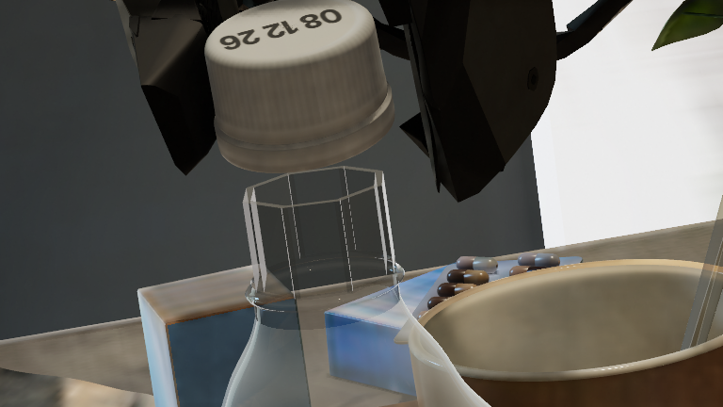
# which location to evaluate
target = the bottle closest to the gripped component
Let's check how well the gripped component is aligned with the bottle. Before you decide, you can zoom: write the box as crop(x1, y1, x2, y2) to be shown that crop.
crop(130, 0, 440, 310)
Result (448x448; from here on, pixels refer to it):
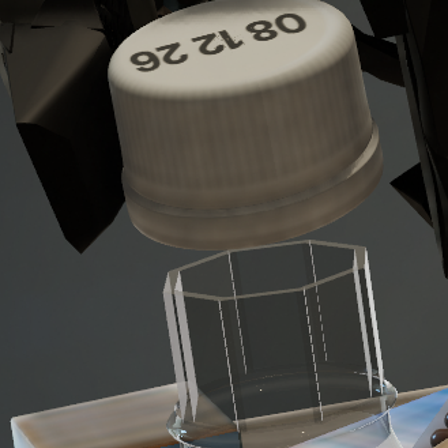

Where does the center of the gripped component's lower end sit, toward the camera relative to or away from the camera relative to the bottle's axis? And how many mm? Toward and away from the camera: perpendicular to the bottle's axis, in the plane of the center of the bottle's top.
Away, 1.6 mm

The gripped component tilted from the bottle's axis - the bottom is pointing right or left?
Right

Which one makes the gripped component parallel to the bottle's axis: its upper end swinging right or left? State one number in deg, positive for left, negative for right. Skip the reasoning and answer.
-2

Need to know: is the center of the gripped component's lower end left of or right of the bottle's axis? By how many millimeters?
Right, 0.3 mm

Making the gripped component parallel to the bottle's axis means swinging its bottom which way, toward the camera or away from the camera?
Toward

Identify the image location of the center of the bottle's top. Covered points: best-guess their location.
(265, 269)

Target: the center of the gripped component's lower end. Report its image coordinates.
(257, 195)

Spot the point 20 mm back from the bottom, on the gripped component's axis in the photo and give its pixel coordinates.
(228, 47)

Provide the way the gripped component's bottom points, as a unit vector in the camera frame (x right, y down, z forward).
[0.16, 0.89, 0.44]

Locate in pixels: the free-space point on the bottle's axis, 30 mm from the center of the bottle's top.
(231, 33)

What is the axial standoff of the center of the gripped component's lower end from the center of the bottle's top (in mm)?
9.1 mm

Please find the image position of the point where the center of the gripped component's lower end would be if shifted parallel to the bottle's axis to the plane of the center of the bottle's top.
(267, 265)

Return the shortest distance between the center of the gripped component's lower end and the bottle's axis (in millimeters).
1.7 mm
